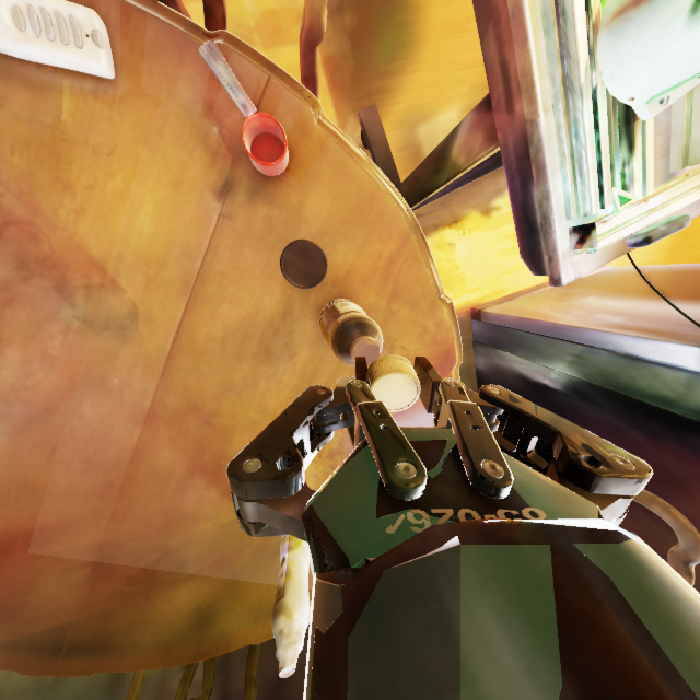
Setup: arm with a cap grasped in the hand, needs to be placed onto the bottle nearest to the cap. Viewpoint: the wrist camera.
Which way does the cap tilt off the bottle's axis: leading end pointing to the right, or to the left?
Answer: Right
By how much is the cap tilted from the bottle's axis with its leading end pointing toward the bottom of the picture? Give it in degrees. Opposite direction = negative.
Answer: -11.9
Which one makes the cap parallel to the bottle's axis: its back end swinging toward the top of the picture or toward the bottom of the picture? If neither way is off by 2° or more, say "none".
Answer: Up
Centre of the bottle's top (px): [371, 358]
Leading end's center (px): [389, 375]
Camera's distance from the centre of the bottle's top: 19.8 cm
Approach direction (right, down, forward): [-0.17, -0.28, 0.95]
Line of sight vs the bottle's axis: 23.7°
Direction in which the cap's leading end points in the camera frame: [-0.01, -0.47, 0.88]
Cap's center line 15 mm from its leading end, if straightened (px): [397, 384]
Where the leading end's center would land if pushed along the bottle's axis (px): [375, 359]
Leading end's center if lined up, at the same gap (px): [385, 374]
